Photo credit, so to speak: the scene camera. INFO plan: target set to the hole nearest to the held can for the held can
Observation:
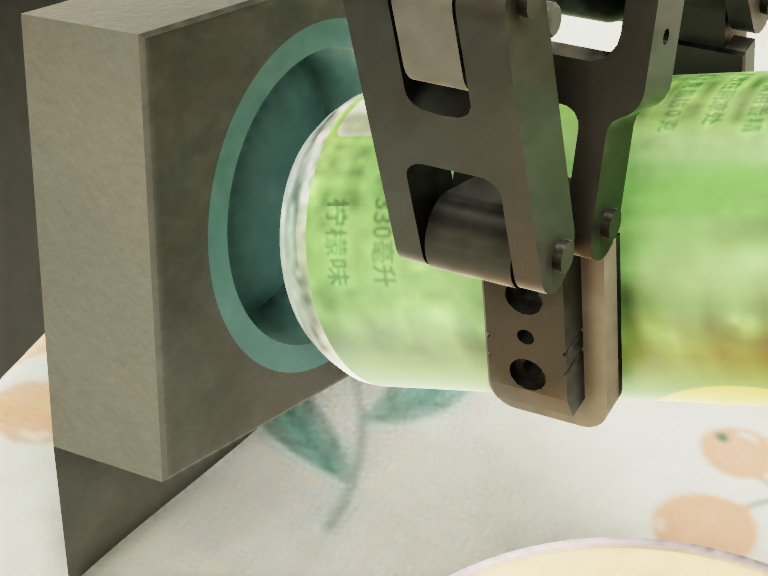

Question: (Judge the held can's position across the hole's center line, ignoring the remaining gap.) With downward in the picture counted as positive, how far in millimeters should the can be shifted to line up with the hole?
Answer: -6.3 mm
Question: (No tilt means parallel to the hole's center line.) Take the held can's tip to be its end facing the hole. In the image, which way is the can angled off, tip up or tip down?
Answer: Tip down
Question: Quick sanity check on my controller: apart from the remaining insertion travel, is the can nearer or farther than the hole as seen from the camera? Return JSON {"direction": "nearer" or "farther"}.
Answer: {"direction": "farther"}
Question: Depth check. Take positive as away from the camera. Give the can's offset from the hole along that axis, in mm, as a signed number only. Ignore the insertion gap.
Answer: +6.3
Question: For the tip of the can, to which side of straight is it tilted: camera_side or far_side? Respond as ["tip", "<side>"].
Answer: ["tip", "far_side"]
